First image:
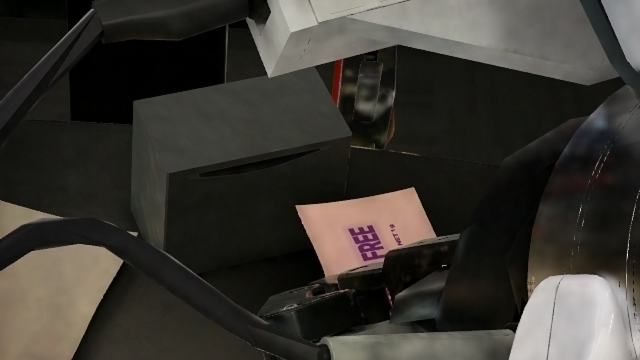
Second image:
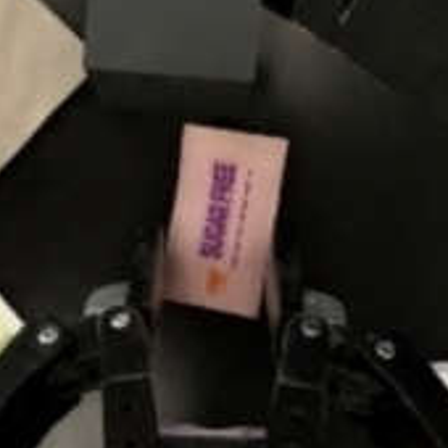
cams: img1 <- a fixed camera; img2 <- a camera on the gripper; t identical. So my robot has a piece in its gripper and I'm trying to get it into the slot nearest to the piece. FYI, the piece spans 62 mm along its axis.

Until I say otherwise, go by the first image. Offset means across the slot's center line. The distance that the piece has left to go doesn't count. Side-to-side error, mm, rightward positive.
19.5 mm

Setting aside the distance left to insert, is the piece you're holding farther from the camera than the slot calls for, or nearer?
Farther

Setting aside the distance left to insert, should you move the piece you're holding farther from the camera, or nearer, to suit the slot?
Nearer

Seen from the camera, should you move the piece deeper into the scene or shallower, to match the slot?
Shallower

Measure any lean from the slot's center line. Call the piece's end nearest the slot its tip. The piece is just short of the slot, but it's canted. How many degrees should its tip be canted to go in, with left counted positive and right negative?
+4°

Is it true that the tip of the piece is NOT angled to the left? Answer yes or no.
yes

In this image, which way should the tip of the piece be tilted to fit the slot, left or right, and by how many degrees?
Left, 4 degrees
